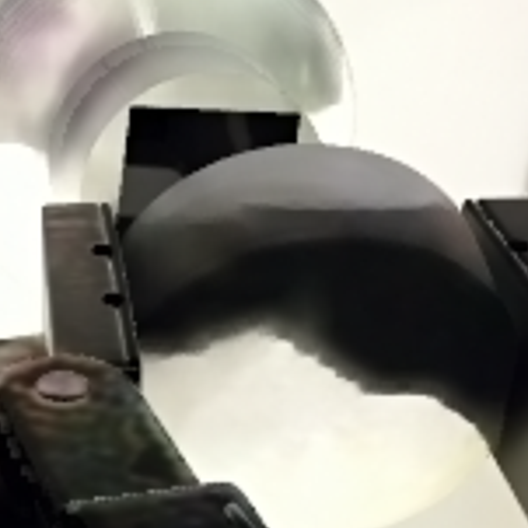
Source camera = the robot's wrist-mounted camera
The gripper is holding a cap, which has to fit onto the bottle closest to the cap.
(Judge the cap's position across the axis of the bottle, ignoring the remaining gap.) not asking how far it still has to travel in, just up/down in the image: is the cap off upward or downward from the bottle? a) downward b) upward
a
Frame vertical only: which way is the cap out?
Toward the bottom
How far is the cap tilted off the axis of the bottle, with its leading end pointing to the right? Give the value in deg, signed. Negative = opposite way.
7.4
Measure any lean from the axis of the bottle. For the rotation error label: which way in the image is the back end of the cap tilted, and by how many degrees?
Left, 7.4°
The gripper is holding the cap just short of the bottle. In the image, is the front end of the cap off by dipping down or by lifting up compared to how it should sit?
up
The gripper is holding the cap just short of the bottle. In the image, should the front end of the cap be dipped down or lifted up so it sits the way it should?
down
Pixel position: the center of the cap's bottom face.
(289, 301)
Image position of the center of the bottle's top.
(204, 194)
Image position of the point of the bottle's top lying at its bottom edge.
(198, 313)
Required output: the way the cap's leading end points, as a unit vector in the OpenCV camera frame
[0.01, -0.54, 0.84]
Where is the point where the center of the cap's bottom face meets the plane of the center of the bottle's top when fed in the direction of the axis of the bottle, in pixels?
(212, 205)
